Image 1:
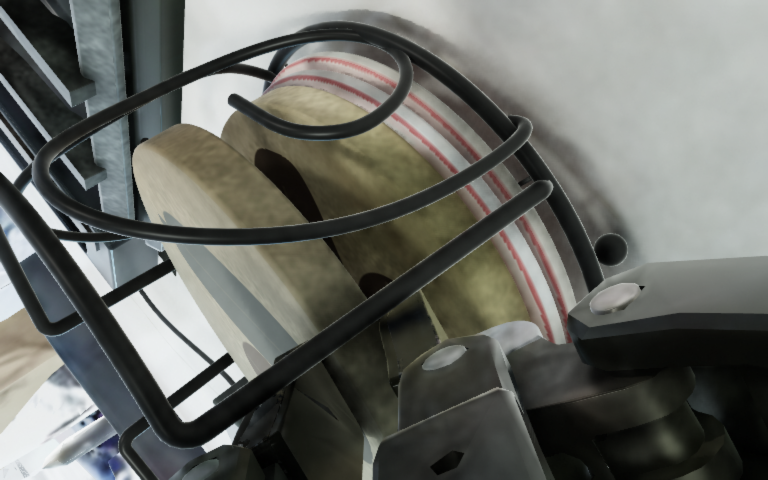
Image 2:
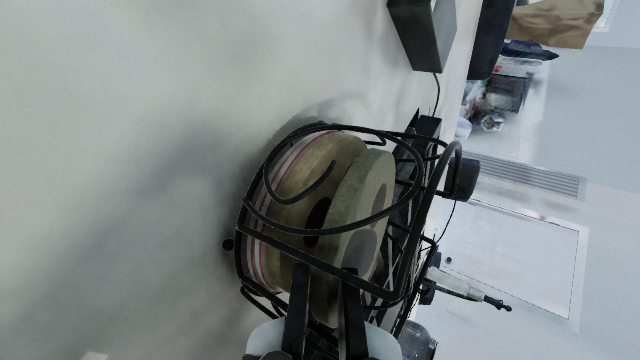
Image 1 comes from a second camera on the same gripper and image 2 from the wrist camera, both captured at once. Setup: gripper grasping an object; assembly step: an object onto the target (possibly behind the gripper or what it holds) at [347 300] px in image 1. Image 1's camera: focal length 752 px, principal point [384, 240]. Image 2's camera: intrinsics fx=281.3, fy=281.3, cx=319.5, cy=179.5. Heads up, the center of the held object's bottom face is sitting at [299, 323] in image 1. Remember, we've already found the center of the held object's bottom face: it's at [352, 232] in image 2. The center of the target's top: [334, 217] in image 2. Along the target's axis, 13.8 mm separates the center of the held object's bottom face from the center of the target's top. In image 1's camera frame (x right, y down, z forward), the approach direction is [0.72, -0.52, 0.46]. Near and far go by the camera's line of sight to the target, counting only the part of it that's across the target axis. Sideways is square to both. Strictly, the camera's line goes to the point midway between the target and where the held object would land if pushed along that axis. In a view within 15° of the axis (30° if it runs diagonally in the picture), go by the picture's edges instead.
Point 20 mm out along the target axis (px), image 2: [364, 229]
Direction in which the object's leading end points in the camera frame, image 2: [-0.88, -0.25, 0.41]
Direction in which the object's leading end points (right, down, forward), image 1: [0.76, -0.53, 0.37]
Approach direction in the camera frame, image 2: [-0.83, -0.30, 0.47]
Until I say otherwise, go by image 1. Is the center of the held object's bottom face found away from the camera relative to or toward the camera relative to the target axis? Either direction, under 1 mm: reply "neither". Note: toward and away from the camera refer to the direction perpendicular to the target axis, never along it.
Toward
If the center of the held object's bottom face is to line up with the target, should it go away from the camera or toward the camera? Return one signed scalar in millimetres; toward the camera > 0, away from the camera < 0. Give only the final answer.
-3.5
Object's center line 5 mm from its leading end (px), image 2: [360, 235]
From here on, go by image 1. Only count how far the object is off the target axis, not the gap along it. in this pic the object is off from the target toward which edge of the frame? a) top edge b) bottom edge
a
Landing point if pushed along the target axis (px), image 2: [332, 223]
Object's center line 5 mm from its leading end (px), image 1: [280, 336]
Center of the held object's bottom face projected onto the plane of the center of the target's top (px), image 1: [345, 288]
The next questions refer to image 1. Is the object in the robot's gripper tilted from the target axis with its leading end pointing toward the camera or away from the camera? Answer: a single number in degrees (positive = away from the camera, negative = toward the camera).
-5
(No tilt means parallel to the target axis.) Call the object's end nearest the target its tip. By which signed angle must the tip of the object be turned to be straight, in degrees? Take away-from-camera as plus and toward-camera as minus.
+5°
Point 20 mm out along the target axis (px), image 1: [279, 351]
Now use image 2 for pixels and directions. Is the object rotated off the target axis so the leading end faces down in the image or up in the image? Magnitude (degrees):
Down, 4°
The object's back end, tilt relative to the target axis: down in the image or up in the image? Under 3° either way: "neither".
Up
